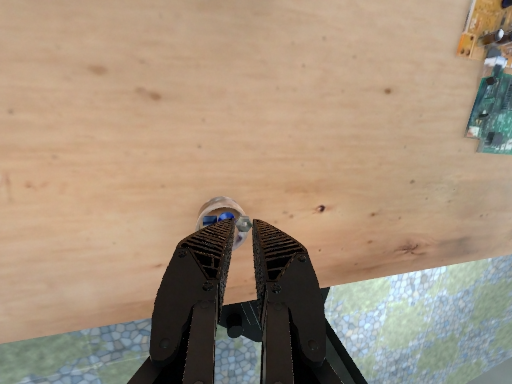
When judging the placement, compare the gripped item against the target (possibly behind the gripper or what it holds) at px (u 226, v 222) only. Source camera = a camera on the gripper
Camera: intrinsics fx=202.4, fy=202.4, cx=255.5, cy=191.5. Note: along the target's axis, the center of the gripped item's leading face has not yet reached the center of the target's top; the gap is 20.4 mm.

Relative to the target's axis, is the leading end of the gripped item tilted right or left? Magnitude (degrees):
Unclear from this view: probably between 1° right and 39° right. A closer look or another angle would help.
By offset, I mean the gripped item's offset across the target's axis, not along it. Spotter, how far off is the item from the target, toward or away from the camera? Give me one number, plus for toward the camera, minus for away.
+4.5 mm
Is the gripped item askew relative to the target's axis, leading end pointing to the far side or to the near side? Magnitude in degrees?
Can't tell exactly from this view: probably between 13° to the near side and 26° to the far side. A closer look or another angle would help.
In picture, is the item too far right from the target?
Yes
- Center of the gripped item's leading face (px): x=243, y=222
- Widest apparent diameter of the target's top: 19 px
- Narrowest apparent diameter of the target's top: 17 px
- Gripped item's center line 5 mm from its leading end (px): x=243, y=225
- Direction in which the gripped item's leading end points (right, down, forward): [-0.04, -0.31, 0.95]
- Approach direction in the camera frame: [-0.22, -0.26, 0.94]
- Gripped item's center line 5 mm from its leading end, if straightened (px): x=245, y=225
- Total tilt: 11°
